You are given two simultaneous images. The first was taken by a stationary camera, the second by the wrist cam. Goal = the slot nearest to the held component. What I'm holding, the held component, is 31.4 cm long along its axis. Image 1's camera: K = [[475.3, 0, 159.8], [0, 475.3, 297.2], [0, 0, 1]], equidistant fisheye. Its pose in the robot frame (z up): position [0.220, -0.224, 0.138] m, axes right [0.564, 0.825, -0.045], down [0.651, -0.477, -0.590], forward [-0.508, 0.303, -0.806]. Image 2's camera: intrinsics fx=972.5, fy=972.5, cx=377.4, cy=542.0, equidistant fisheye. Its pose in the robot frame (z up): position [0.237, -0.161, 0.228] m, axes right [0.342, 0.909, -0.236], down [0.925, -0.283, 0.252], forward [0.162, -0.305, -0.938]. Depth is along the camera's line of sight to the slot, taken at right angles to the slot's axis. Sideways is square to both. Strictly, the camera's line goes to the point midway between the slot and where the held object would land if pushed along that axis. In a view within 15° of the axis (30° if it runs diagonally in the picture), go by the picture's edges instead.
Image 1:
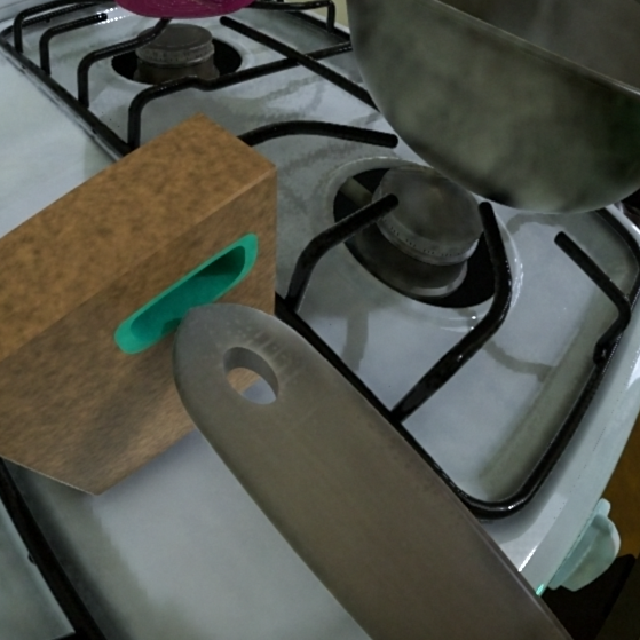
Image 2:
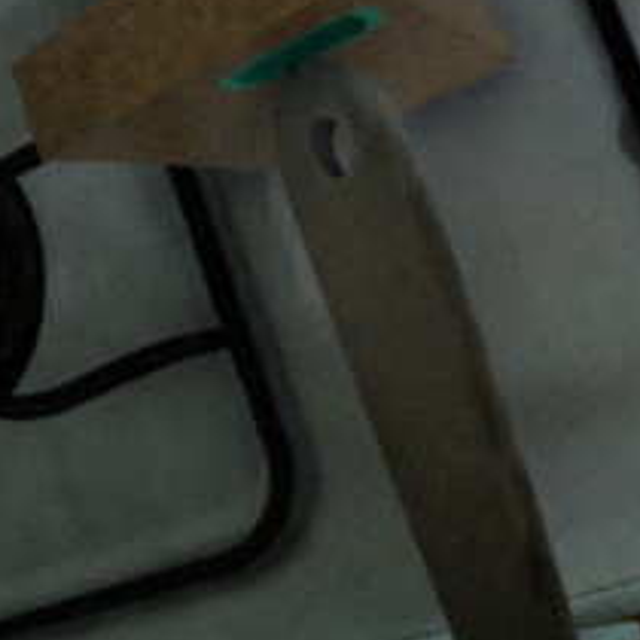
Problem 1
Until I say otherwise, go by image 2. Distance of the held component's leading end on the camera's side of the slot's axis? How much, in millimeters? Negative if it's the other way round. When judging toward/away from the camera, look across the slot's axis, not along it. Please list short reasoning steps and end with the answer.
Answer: Image 2: leading end at (309, 65), slot at (301, 51)
Image 1: leading end at (192, 319), slot at (191, 296)
Let g be the gap along the axis, d the offset away from image 2's camera, and s the offset to the right in image 2
s ≈ 0.5 mm
In image 2 it looks 2.9 mm out along the axis: 0.94 g + 0.33 d = 2.9
In image 1 it looks -2.6 mm across the axis (right is positive): -0.59 d + 0.81 s = -2.6
Solving: g = 1.3 mm, d = 5.1 mm
Answer: -5.1
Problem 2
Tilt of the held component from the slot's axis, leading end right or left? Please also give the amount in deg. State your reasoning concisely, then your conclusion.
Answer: Leading end at (309, 65)
50 mm back along its center line: (408, 332)
If it were straight, that would be at (410, 332)
The difference has a component of 2.4 px left
At about 5.97 px/mm, that's 2.4 / 5.97 = 0.4 mm
Its rear end leans asin(0.4 / 50) = 0° that way
Answer: 0°
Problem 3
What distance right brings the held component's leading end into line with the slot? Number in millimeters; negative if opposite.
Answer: -0.5
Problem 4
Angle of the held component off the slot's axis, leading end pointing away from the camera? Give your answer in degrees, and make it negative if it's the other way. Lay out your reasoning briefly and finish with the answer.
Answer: If it were straight, the held component would be seen about 72° from end-on
It's seen about 71° from end-on
Its rear end leans 72 - 71 = 1° toward the camera, so its leading end points away from the camera
Answer: 1
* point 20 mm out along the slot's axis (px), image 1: (267, 379)
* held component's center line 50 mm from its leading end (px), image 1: (387, 538)
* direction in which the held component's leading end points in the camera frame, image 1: [-0.56, -0.64, 0.53]
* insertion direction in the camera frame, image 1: [-0.56, -0.65, 0.51]
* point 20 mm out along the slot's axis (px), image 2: (341, 156)
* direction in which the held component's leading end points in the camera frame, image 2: [-0.33, -0.93, -0.14]
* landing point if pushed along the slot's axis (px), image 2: (307, 58)
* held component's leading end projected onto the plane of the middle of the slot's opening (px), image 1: (188, 314)
